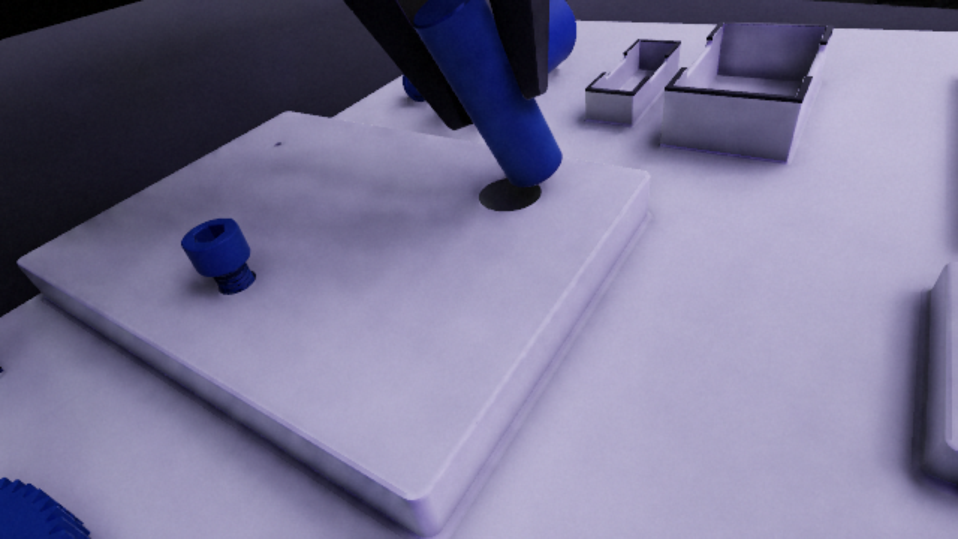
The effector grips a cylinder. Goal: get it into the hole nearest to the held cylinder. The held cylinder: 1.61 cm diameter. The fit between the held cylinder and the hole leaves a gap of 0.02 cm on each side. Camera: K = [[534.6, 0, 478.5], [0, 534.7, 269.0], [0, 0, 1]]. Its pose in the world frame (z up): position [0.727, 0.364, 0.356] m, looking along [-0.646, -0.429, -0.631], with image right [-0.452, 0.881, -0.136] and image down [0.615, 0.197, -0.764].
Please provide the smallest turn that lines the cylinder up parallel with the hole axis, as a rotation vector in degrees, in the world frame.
[-14, -16, 0]
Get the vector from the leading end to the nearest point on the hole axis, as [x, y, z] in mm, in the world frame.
[8.9, -4.1, 0.0]
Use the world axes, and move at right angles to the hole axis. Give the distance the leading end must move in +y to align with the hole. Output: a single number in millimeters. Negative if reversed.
-4
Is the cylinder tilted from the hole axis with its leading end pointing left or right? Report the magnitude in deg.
right, 20°
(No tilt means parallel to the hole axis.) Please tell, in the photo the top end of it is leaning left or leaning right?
left
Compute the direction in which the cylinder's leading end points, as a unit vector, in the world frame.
[-0.28, 0.25, -0.93]
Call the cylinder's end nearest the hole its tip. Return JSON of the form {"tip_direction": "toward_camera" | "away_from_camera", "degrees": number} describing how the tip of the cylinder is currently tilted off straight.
{"tip_direction": "away_from_camera", "degrees": 9}
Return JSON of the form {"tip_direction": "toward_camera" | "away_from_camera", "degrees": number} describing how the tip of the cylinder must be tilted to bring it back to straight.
{"tip_direction": "toward_camera", "degrees": 9}
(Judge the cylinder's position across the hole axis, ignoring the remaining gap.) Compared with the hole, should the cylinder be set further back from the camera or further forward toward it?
Further forward
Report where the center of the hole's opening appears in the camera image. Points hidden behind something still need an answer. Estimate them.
(509, 193)
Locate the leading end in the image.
(535, 166)
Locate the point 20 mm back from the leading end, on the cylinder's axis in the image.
(503, 109)
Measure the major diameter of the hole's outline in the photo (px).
62 px
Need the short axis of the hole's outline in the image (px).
33 px
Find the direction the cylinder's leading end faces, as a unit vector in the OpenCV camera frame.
[0.47, 0.59, 0.66]
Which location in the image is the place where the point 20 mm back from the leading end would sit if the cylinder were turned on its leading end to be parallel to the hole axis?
(529, 96)
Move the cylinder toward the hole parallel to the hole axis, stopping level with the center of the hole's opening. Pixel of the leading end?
(536, 178)
